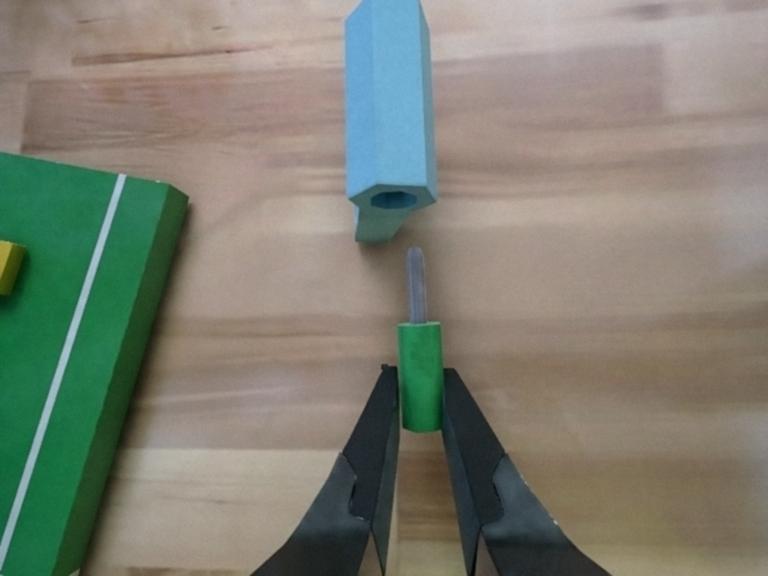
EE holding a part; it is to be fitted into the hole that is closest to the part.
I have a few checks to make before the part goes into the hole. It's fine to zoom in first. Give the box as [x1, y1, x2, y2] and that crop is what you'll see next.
[290, 130, 590, 430]
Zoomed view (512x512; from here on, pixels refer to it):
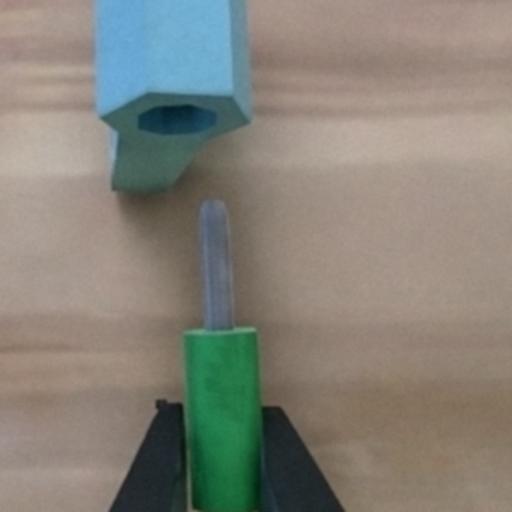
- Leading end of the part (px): [212, 200]
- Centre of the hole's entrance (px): [176, 120]
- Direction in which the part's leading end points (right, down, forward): [-0.05, -1.00, 0.02]
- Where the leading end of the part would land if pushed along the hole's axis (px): [210, 134]
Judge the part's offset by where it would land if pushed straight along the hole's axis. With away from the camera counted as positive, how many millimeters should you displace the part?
-8 mm
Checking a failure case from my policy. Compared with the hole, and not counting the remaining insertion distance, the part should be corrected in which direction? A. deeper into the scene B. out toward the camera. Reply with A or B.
B
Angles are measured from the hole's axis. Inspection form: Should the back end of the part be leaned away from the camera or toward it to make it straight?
The back end should be leaned 7° toward the camera.
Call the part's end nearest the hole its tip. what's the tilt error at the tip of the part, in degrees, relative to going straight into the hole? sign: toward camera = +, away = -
+7°
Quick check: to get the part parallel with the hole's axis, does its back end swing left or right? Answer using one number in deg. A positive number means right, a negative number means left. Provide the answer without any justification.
-1
